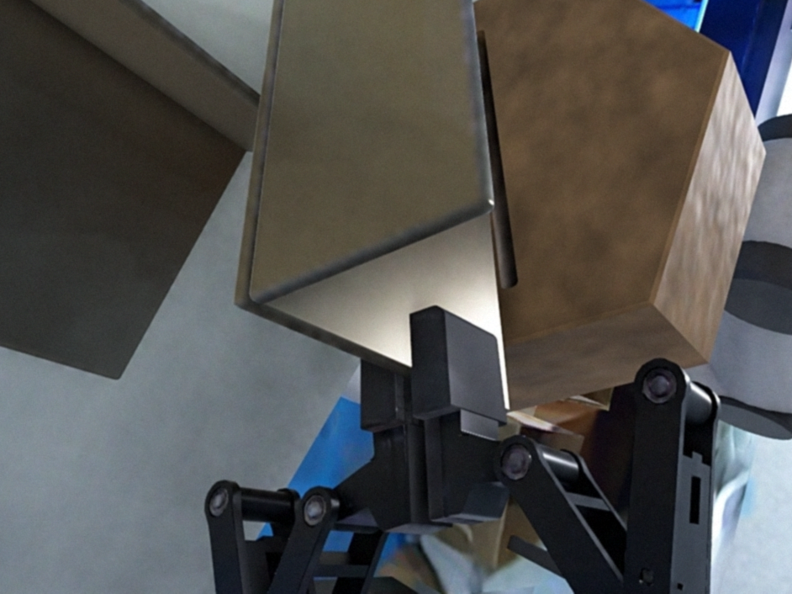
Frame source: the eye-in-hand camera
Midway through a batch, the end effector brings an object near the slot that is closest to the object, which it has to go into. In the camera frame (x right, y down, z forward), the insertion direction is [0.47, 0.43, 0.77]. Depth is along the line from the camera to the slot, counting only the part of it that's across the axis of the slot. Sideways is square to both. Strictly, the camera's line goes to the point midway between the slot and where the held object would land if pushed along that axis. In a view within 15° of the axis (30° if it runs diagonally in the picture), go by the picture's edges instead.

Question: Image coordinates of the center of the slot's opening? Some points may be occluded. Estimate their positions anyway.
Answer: (491, 144)
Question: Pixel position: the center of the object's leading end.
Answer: (488, 246)
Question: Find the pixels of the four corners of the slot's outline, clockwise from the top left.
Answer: (470, 34), (484, 28), (518, 285), (501, 290)
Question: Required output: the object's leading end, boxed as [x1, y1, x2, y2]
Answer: [471, 118, 511, 413]
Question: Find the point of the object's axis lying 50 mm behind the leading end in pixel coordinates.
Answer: (347, 141)
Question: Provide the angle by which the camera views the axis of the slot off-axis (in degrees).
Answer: 42°
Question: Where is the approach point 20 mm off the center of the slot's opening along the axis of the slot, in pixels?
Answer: (452, 104)
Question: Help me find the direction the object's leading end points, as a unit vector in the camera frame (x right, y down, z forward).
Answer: [0.52, 0.45, 0.73]
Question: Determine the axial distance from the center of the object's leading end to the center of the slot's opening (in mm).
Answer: 2.0 mm
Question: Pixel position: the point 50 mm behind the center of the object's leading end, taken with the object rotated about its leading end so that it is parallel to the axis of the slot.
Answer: (358, 145)
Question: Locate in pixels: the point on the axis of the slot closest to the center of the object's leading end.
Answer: (488, 140)
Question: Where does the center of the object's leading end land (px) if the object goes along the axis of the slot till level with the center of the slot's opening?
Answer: (492, 250)
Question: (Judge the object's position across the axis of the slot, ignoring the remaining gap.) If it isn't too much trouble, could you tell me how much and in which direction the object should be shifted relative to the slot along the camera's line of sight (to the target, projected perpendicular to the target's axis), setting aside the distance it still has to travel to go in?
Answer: 23.0 mm away from the camera
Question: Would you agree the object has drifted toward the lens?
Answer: Yes
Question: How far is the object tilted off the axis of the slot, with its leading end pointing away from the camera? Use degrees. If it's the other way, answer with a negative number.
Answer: -4
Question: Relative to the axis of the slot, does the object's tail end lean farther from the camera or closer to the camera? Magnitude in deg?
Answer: Farther, 4°
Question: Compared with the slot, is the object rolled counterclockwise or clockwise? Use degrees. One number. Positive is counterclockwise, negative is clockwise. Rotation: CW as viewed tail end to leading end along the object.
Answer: 0
